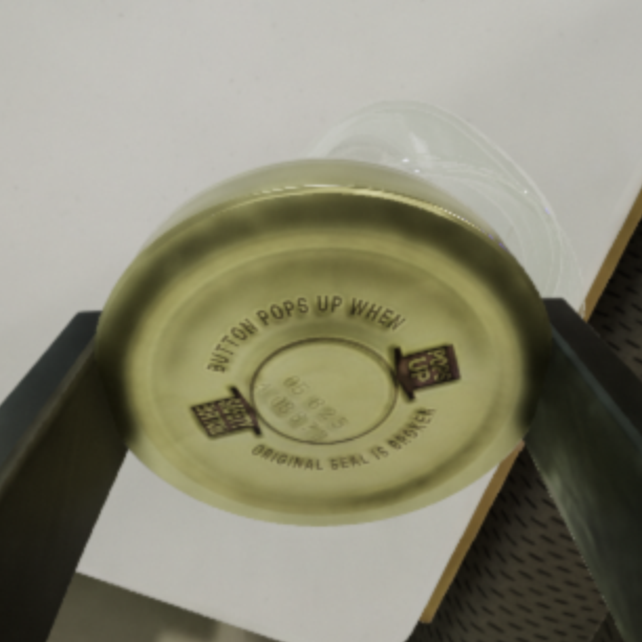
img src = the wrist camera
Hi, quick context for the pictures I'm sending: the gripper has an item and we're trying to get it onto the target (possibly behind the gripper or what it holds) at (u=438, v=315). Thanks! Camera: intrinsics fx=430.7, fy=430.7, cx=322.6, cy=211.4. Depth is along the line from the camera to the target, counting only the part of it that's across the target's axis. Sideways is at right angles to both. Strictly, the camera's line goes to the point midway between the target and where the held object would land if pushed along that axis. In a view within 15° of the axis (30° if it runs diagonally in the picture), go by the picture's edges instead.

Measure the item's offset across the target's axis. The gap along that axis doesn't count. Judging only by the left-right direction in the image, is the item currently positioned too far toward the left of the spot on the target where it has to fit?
Yes
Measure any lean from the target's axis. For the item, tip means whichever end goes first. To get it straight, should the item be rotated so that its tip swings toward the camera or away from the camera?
Away from the camera
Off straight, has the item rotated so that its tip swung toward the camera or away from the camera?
Toward the camera
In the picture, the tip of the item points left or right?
right
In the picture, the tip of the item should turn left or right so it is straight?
left
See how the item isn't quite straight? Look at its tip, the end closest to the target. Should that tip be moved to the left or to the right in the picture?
Left
